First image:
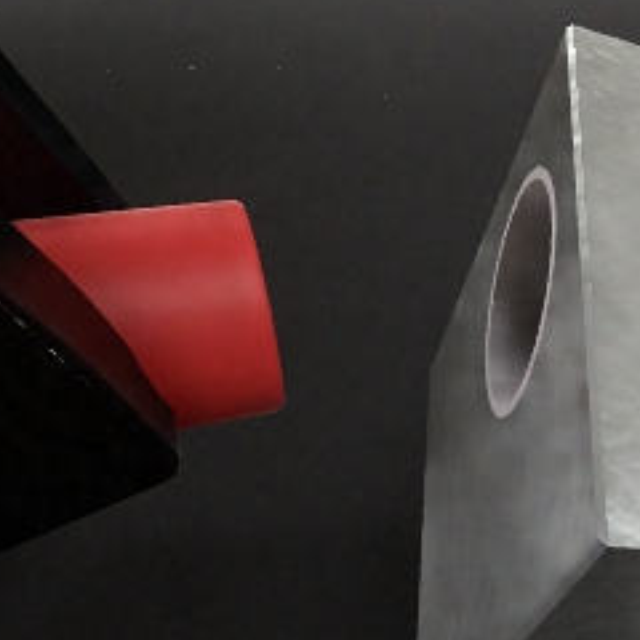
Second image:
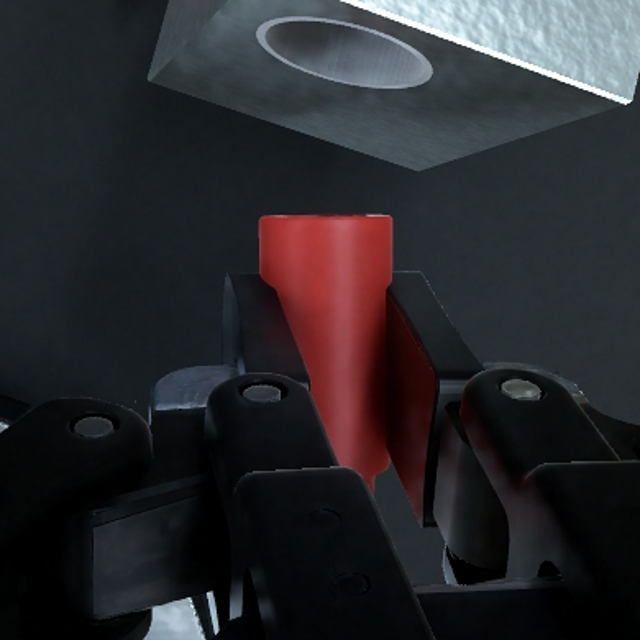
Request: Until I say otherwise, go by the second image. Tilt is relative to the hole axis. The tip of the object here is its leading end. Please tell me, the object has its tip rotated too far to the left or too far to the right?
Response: Too far to the left.

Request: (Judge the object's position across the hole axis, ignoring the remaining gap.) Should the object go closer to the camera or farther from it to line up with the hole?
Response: Closer

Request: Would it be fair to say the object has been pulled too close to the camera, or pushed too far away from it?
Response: pushed

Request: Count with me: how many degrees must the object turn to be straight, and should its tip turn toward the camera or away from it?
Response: 12.3 degrees, away from the camera.

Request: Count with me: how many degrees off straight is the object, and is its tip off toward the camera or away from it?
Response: 12.3 degrees, toward the camera.

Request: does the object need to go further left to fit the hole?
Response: yes

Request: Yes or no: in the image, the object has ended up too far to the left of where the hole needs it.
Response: No

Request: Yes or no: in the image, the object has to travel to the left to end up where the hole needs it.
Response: Yes
